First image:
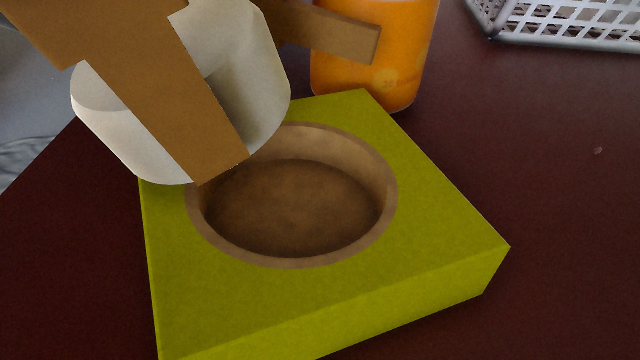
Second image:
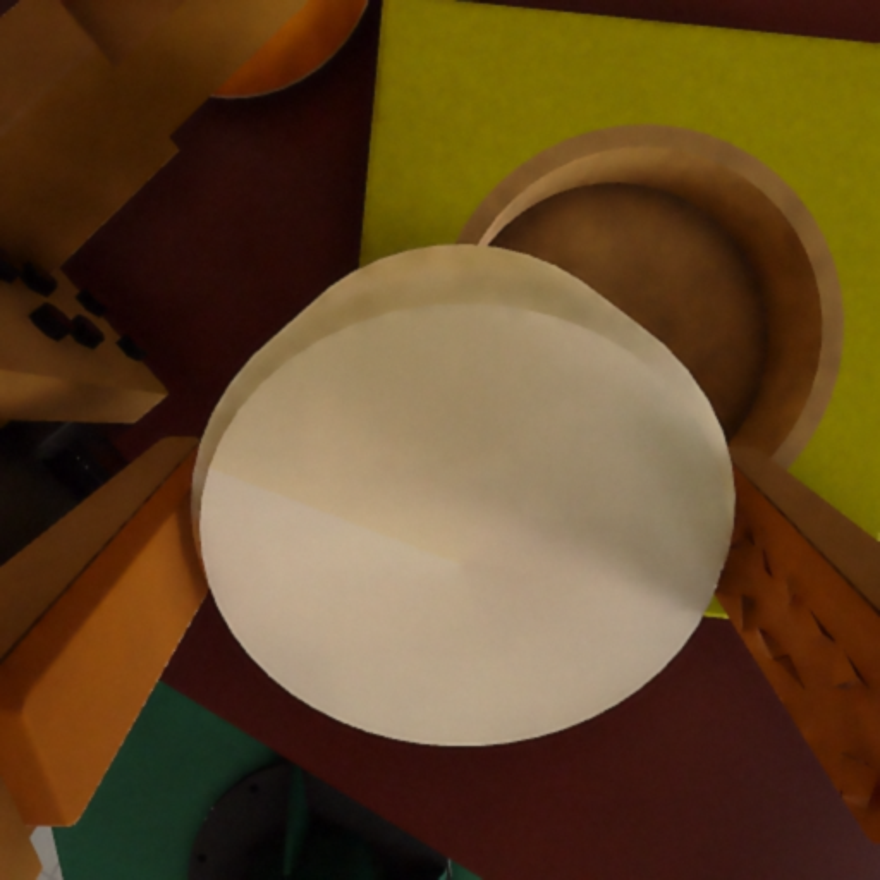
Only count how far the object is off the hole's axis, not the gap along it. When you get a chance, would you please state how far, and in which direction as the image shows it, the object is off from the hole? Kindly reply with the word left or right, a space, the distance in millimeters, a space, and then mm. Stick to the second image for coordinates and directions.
left 25.9 mm
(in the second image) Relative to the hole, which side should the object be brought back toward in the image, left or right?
Right
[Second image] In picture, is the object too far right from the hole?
No
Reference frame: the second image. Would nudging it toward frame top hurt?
No
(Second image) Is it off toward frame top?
No
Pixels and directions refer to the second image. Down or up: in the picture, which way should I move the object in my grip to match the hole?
up
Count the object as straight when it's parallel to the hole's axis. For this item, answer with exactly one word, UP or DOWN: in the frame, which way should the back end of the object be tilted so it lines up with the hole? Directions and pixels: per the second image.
UP
